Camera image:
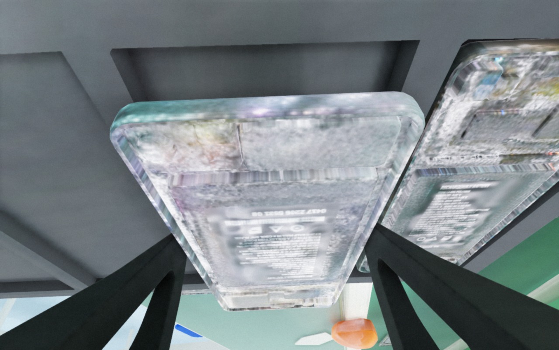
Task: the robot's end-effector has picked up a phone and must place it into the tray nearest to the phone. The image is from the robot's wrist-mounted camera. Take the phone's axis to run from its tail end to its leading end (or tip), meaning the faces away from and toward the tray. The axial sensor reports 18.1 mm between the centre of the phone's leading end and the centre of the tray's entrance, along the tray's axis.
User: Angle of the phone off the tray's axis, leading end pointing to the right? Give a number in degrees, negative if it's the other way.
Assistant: 0
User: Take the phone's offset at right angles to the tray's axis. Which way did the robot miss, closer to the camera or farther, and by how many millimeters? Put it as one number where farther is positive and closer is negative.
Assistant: -3.6 mm
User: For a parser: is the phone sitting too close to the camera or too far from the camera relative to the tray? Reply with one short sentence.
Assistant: It is too close to the camera.
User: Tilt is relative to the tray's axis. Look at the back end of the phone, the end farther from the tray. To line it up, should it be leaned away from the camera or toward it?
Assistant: Toward it
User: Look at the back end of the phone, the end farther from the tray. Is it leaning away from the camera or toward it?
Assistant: Away
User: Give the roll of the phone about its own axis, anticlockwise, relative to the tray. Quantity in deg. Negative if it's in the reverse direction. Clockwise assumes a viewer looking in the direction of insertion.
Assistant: 0
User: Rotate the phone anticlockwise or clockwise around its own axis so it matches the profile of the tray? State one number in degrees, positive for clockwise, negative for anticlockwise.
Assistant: 0
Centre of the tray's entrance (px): x=273, y=216
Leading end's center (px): x=276, y=246
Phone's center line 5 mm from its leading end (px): x=276, y=256
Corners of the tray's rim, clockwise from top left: x=108, y=46, x=418, y=37, x=332, y=277, x=220, y=282
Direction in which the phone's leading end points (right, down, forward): [-0.05, -0.78, 0.63]
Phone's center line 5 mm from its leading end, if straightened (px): x=276, y=256
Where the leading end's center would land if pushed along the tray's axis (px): x=274, y=212
